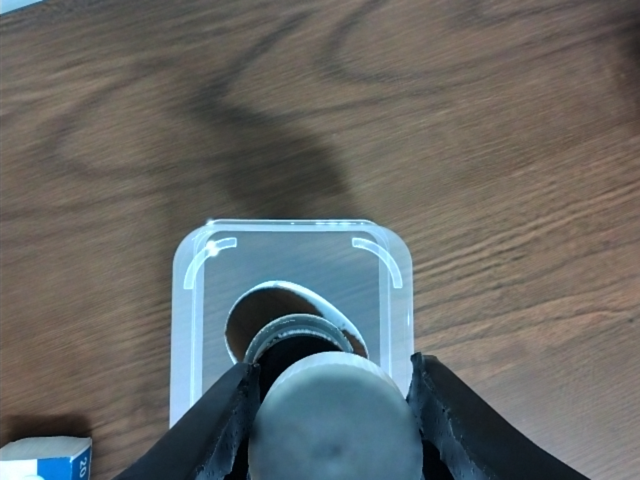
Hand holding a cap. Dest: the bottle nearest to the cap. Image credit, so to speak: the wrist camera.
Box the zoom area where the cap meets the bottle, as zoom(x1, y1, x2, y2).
zoom(230, 210, 500, 480)
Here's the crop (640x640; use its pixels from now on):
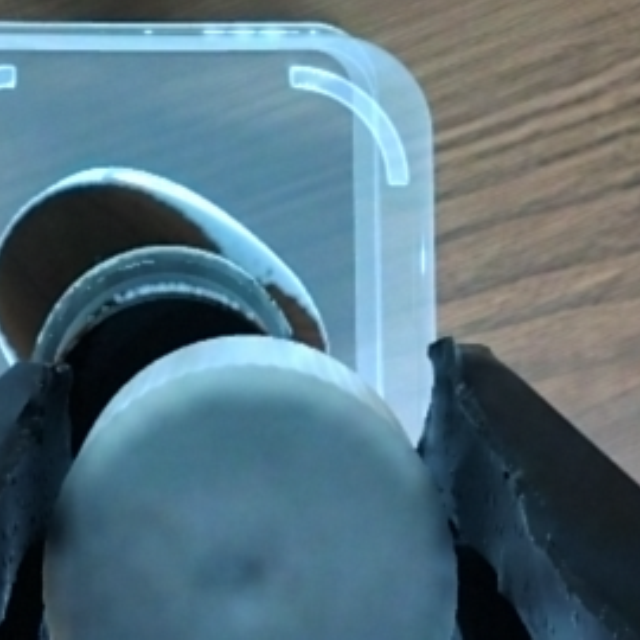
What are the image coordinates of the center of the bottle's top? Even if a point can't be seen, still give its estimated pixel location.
(170, 424)
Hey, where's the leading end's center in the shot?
(248, 518)
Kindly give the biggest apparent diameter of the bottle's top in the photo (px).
269 px
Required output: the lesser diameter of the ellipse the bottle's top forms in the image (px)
260 px
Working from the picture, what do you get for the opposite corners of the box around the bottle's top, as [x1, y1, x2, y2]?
[38, 292, 300, 558]
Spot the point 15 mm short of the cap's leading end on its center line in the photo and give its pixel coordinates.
(249, 581)
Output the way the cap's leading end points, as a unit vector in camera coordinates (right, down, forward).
[0.03, 0.11, 0.99]
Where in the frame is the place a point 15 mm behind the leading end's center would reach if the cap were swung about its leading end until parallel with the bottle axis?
(268, 595)
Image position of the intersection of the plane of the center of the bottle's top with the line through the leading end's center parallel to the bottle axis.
(236, 473)
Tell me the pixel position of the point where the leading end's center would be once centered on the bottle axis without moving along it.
(174, 464)
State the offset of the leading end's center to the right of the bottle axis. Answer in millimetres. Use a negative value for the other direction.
5.3
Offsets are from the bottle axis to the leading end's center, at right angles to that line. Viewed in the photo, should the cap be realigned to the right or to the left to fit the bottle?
Left
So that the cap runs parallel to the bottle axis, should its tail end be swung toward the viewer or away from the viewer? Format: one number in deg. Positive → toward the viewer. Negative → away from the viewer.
-5
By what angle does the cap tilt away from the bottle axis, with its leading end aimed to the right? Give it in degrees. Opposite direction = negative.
4
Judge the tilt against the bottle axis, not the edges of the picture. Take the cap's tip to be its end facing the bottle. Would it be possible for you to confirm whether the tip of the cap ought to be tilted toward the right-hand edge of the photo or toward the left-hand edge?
It ought to be tilted toward the left-hand edge.
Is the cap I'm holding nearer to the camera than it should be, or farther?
It's farther than it should be.
